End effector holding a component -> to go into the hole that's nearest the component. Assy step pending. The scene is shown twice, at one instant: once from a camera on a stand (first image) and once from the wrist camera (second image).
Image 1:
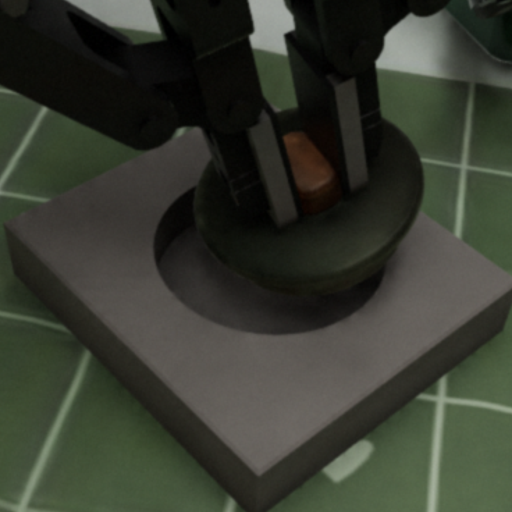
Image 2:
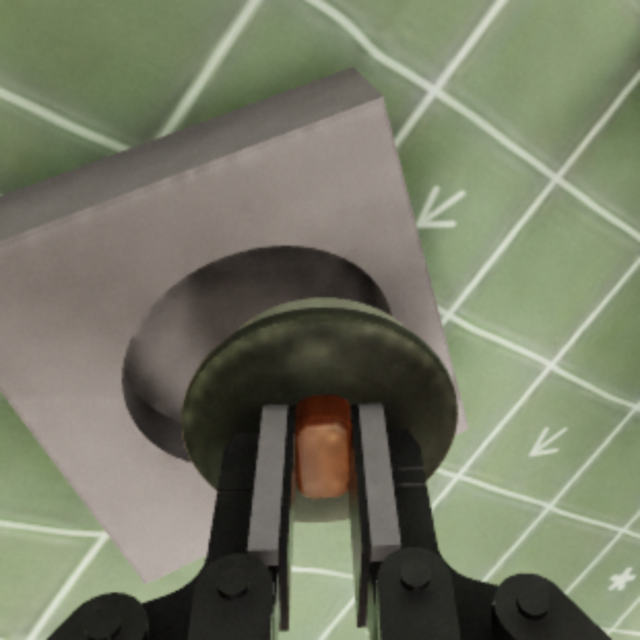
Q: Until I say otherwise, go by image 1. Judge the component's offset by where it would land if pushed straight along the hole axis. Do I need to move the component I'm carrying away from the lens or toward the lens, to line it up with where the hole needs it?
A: I need to move it toward the lens.
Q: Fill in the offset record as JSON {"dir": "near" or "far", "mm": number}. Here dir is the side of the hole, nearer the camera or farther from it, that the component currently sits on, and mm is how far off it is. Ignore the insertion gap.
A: {"dir": "far", "mm": 3}
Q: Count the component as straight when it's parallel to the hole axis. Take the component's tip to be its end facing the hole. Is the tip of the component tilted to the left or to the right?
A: The tip is tilted to the right.
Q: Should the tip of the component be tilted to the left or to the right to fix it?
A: The tip should be tilted to the left.
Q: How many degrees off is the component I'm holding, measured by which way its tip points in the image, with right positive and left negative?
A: 14°
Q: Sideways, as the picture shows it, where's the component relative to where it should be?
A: Too far right
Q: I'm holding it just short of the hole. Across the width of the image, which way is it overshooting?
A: To the right.
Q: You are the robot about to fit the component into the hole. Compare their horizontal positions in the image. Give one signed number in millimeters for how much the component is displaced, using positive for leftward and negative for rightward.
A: -11 mm
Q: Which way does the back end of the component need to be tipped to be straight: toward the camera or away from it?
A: The back end needs to be tipped away from the camera.
